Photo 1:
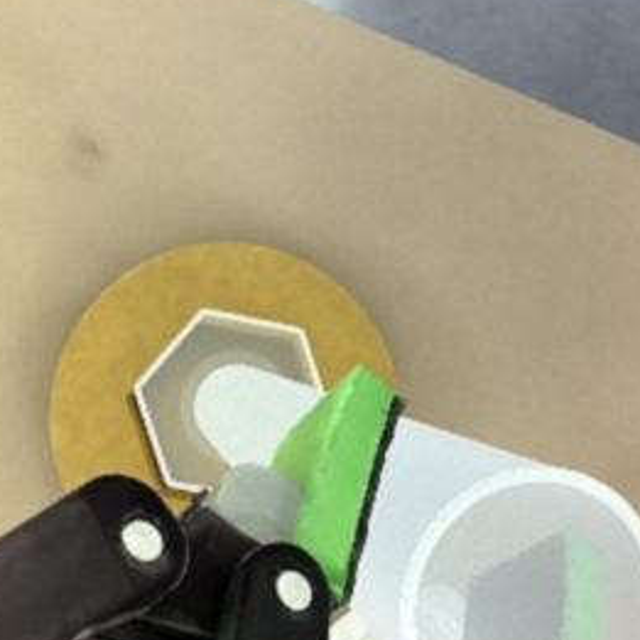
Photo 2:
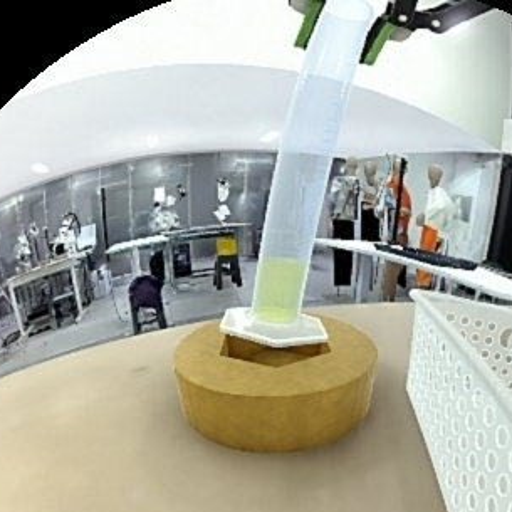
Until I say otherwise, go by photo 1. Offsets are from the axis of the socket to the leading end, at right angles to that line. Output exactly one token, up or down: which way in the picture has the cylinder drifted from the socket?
up
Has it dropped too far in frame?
No
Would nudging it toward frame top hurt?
Yes
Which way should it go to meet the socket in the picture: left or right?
Left
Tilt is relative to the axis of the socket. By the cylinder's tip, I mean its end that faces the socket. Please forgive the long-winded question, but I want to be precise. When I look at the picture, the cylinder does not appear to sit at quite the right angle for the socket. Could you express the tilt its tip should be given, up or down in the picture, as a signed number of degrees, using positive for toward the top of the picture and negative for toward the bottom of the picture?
-3.9°
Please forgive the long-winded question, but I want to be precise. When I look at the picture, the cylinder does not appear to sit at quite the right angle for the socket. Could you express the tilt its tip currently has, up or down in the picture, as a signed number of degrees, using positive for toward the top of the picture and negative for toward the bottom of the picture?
+3.9°
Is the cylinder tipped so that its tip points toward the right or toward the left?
Its tip points toward the left.
